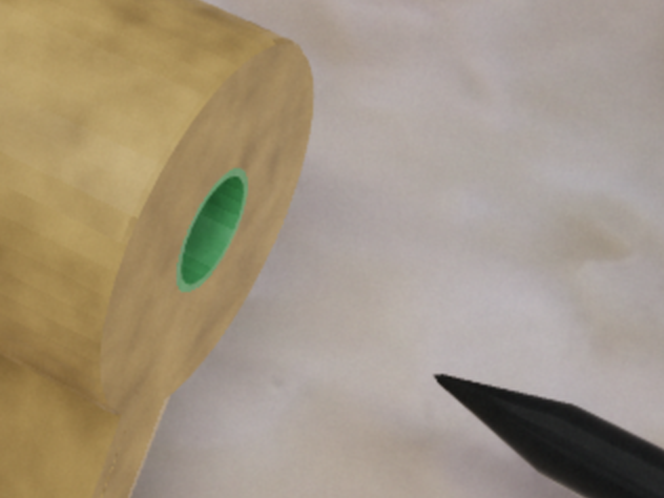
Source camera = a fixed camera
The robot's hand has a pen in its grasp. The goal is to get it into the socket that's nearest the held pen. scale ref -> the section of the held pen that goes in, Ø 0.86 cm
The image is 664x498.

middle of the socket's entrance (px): [212, 230]
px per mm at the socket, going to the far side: 2.9
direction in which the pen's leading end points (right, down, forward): [-0.79, -0.36, 0.48]
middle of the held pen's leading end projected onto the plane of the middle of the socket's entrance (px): [217, 269]
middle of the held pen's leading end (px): [433, 375]
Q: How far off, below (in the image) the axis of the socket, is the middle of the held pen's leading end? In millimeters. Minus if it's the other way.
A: 3.7
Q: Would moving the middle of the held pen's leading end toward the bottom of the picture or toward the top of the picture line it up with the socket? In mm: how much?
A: up, 3.7 mm
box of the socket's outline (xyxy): [180, 176, 243, 284]
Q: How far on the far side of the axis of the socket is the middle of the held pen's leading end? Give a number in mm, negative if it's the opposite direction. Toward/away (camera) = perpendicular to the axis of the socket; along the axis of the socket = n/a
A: 7.3
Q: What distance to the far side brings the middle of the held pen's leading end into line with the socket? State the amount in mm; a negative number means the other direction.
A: -7.3
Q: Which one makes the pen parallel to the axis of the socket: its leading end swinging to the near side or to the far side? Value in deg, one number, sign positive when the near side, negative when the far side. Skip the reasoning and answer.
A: 9
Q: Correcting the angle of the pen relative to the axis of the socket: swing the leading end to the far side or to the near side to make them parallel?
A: near side
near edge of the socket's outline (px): [194, 221]
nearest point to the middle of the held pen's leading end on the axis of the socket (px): [434, 337]
